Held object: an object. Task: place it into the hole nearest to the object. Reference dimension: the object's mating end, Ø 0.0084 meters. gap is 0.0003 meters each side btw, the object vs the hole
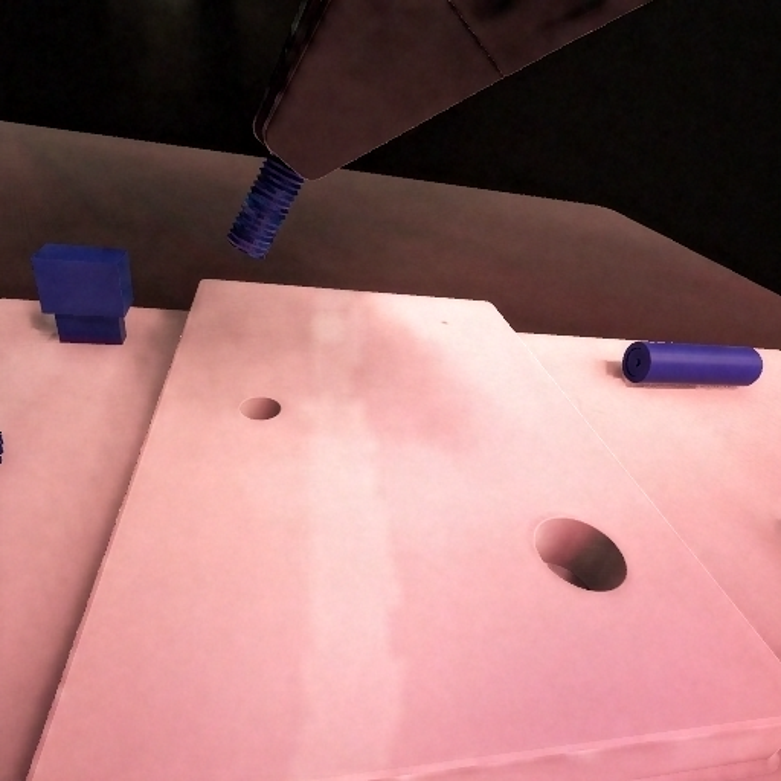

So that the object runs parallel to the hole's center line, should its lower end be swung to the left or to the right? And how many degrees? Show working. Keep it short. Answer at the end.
Lower end at (245, 248)
10 mm back along its center line: (267, 202)
If it were straight, that would be at (245, 196)
The difference has a component of 21.6 px to the right
At about 5.44 px/mm, that's 21.6 / 5.44 = 4.0 mm
Its rear end leans asin(4.0 / 10) = 24° that way, so its lower end points to the left
So: right, 24°
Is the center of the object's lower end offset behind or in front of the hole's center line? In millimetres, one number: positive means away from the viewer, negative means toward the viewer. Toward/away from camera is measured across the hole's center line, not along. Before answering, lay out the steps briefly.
Lower end at (245, 248), hole at (260, 407)
Gap along the axis ≈ 35.1 mm
Pushed straight in, it lands at (244, 394)
Its miss has a component of 13.3 px away from the viewer
Scale that way ≈ 2.44 px/mm
Offset = 13.3 / 2.44 = 5.5 mm
So: 5.5
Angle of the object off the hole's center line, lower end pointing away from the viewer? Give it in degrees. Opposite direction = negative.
-3
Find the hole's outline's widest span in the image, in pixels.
41 px
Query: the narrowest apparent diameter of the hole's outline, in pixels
23 px
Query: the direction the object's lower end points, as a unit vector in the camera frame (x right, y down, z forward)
[-0.52, 0.78, 0.35]
